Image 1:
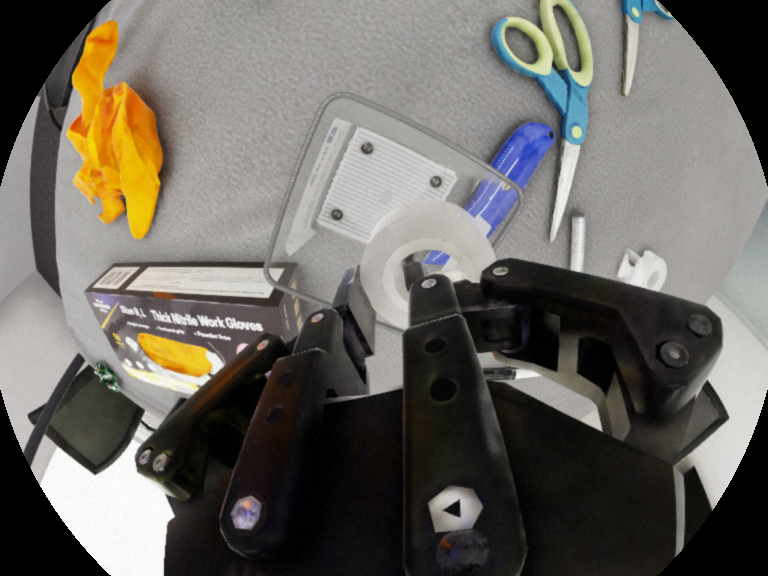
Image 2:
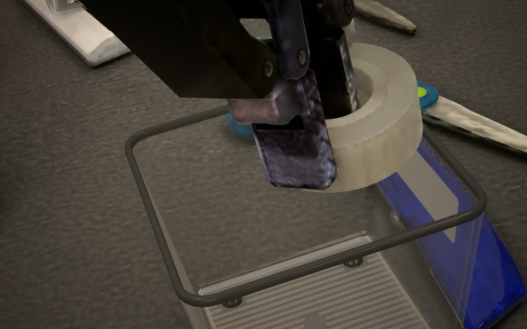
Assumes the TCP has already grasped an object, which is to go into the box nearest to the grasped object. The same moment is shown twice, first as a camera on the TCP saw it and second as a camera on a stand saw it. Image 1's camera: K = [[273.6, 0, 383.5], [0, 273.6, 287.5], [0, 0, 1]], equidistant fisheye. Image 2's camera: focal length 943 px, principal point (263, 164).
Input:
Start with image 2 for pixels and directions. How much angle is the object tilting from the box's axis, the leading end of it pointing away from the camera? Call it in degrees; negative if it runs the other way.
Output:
6
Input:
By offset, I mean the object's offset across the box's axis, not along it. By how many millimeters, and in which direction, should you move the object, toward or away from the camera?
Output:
5.8 mm toward the camera
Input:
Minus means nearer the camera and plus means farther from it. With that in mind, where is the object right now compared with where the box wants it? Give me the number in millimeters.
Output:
+5.8 mm
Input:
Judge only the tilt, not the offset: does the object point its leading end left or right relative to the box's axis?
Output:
right
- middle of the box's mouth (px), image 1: (388, 236)
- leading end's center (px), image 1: (428, 257)
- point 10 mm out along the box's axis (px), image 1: (388, 245)
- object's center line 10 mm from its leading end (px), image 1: (428, 269)
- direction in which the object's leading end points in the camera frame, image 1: [0.11, -0.56, 0.82]
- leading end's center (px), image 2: (341, 136)
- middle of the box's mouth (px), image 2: (290, 166)
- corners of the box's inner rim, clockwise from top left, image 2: (125, 136), (366, 65), (489, 202), (187, 301)
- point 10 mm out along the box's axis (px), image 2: (286, 141)
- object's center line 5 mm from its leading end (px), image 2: (338, 124)
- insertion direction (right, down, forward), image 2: [0.15, 0.80, 0.58]
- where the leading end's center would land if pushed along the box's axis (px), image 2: (342, 149)
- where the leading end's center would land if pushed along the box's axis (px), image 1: (426, 252)
